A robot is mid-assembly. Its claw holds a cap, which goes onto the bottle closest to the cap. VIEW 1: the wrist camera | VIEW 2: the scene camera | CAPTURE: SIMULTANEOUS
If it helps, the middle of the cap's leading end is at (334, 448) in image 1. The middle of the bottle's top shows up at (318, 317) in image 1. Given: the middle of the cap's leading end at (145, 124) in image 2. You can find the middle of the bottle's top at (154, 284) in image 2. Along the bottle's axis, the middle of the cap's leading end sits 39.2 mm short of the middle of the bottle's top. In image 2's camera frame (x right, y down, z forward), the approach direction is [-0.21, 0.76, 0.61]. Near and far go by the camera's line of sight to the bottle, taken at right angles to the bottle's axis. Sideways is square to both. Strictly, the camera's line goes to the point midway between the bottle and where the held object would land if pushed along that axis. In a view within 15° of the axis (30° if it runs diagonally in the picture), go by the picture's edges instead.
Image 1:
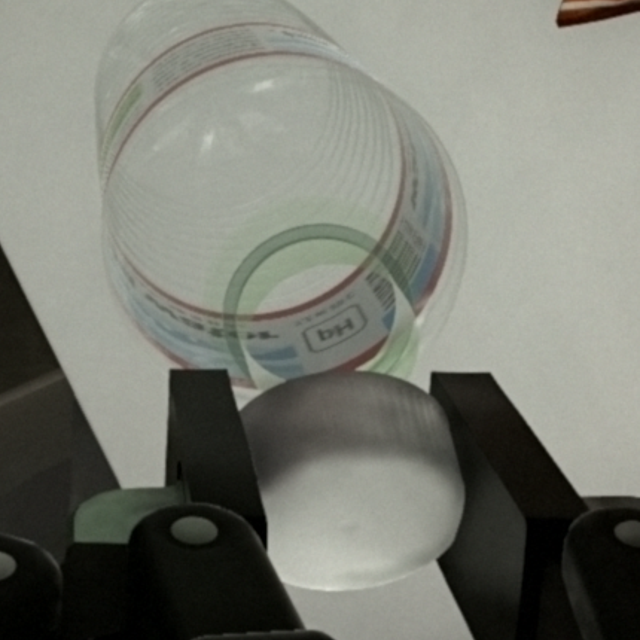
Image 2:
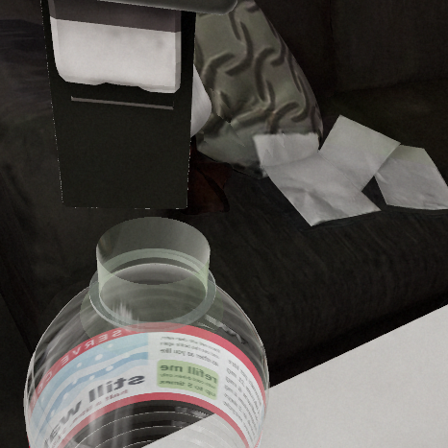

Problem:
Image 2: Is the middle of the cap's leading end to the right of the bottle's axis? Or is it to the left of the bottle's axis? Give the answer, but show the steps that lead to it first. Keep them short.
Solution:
Leading end at (145, 124), bottle at (154, 284)
Gap along the axis ≈ 39.2 mm
Pushed straight on, it lands at (147, 272)
Its miss has a component of 6.6 px to the left
Scale that way ≈ 4.5 px/mm
Offset = 6.6 / 4.5 = 1.5 mm
Final answer: Left

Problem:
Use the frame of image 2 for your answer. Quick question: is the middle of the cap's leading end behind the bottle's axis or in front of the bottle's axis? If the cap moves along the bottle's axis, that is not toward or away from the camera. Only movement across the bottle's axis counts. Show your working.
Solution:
Image 2: leading end at (145, 124), bottle at (154, 284)
Image 1: leading end at (334, 448), bottle at (318, 317)
Let g be the gap along the axis, d the offset away from image 2's camera, and s the offset to the right in image 2
s ≈ -1.5 mm
In image 2 it looks 32.0 mm out along the axis: 0.74 g + 0.68 d = 32.0
In image 1 it looks -4.7 mm across the axis (right is positive): -0.91 d + 0.42 s = -4.7
Solving: g = 39.1 mm, d = 4.5 mm
Final answer: Behind

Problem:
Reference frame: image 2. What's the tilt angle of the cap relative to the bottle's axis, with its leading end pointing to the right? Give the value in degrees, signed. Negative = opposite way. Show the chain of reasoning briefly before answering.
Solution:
Leading end at (145, 124)
10 mm back along its center line: (122, 79)
If it were straight, that would be at (144, 77)
The difference has a component of 22.9 px to the left
At about 5.73 px/mm, that's 22.9 / 5.73 = 4.0 mm
Its back end leans asin(4.0 / 10) = 24° that way, so its leading end points to the right
Final answer: 24

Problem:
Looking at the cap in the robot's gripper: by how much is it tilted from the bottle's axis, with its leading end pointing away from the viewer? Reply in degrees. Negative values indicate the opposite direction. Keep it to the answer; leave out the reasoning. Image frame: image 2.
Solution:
0
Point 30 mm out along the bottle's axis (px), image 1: (358, 404)
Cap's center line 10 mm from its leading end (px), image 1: (347, 517)
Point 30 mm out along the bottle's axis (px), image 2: (153, 176)
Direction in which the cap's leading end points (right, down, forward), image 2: [0.18, 0.69, 0.70]
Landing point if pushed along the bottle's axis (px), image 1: (287, 327)

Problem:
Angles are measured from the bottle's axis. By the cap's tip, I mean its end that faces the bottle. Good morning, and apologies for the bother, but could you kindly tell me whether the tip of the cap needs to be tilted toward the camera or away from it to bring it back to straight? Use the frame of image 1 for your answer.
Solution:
Away

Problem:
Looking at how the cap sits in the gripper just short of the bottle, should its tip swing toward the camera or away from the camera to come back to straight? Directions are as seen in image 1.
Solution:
Its tip should swing 22° away from the camera.

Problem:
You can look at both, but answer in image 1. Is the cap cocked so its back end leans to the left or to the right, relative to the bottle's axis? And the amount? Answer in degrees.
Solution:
Left, 9 degrees
